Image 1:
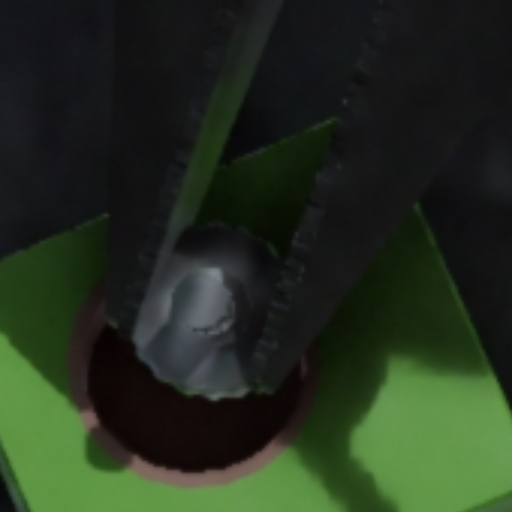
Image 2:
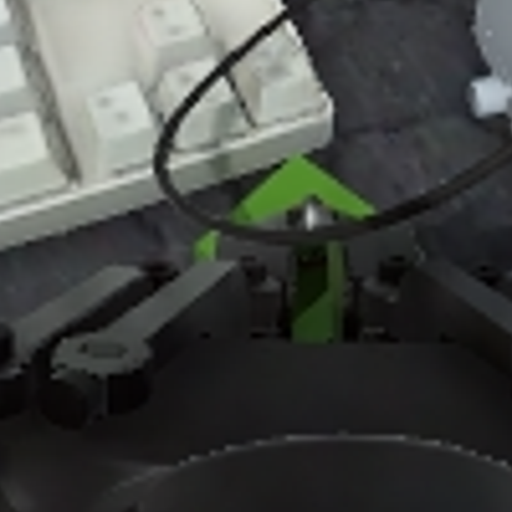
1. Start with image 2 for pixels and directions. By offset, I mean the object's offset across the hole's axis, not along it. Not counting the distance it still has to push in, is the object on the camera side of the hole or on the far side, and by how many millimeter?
On the camera side, 3.0 mm.
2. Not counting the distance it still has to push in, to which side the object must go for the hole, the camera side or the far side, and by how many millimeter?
To the far side, 3.0 mm.
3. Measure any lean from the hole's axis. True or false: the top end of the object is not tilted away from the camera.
False
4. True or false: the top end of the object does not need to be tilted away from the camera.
True
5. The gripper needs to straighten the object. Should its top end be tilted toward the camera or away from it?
toward
